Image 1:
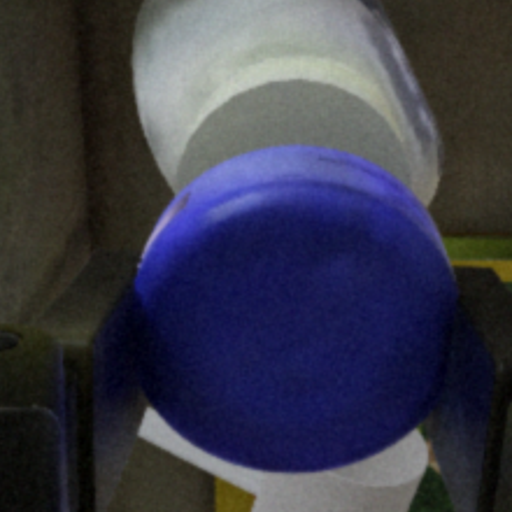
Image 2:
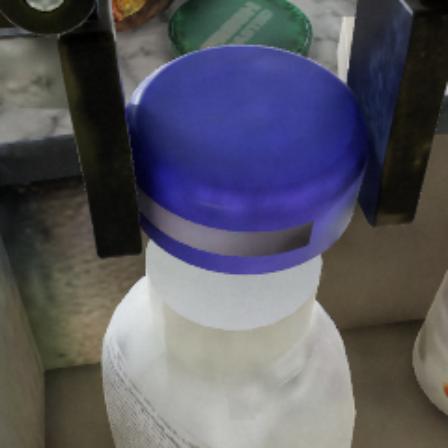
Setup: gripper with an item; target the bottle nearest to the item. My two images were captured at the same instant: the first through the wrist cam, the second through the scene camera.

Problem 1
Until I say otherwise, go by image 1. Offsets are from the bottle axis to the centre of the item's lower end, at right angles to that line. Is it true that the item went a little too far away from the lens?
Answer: Yes
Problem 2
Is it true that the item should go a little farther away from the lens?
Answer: No
